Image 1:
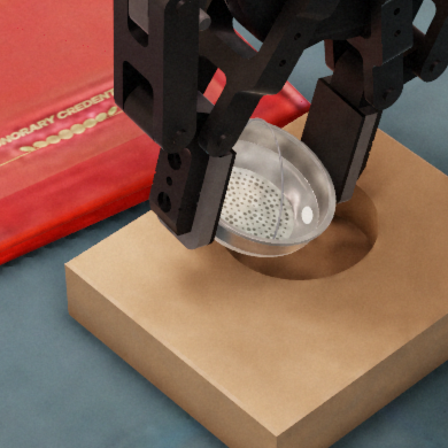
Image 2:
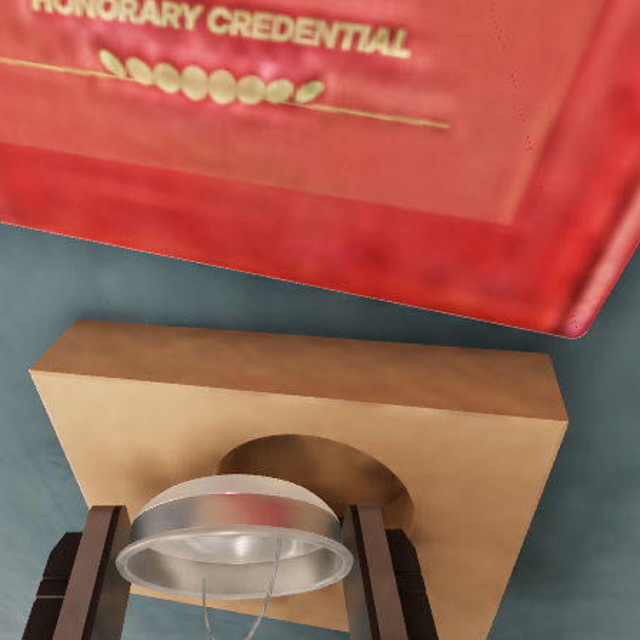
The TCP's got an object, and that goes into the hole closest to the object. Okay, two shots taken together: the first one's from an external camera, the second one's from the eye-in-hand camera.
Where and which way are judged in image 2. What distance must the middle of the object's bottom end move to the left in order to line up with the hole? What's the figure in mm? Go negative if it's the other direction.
-17.1
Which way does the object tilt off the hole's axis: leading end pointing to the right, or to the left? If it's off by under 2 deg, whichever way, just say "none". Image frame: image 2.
left
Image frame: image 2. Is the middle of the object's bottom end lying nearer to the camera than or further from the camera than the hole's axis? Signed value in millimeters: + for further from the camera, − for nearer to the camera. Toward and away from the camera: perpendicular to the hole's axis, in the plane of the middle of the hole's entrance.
-5.8
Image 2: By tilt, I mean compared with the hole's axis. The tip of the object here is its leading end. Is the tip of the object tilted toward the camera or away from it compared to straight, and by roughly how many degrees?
Toward the camera, 15°
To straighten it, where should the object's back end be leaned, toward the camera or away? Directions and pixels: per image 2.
It should be leaned toward the camera.
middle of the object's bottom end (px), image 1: (243, 209)
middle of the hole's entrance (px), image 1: (298, 222)
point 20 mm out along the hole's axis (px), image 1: (299, 176)
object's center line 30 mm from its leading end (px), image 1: (277, 148)
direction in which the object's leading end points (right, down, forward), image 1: [-0.38, 0.61, 0.69]
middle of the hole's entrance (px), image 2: (309, 509)
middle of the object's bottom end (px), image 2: (237, 505)
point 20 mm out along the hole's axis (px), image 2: (294, 580)
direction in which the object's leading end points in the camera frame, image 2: [-0.03, -0.83, 0.56]
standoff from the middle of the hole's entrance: 9.1 mm
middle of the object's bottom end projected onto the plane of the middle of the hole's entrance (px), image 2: (247, 476)
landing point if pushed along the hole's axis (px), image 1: (243, 229)
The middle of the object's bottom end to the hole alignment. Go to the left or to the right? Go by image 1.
right
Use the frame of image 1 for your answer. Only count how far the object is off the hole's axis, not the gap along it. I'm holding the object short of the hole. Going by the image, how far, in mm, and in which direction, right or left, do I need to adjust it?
17.7 mm, right
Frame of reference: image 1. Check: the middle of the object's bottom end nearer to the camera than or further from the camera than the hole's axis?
nearer
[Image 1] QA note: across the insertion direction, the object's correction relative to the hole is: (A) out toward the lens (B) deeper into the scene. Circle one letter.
B
